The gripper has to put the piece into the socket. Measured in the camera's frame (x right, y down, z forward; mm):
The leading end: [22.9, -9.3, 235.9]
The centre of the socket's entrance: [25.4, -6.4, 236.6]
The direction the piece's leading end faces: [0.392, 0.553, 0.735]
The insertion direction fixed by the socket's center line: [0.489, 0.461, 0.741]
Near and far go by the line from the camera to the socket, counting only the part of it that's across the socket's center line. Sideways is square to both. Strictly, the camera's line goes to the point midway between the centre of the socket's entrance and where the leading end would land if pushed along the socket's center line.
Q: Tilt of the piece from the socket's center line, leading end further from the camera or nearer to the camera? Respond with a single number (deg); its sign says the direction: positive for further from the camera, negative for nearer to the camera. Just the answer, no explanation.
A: -1
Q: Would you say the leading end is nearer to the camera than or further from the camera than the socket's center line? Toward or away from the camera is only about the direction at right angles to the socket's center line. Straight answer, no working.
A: further
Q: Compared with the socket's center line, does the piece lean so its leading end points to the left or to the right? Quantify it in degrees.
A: 8° left
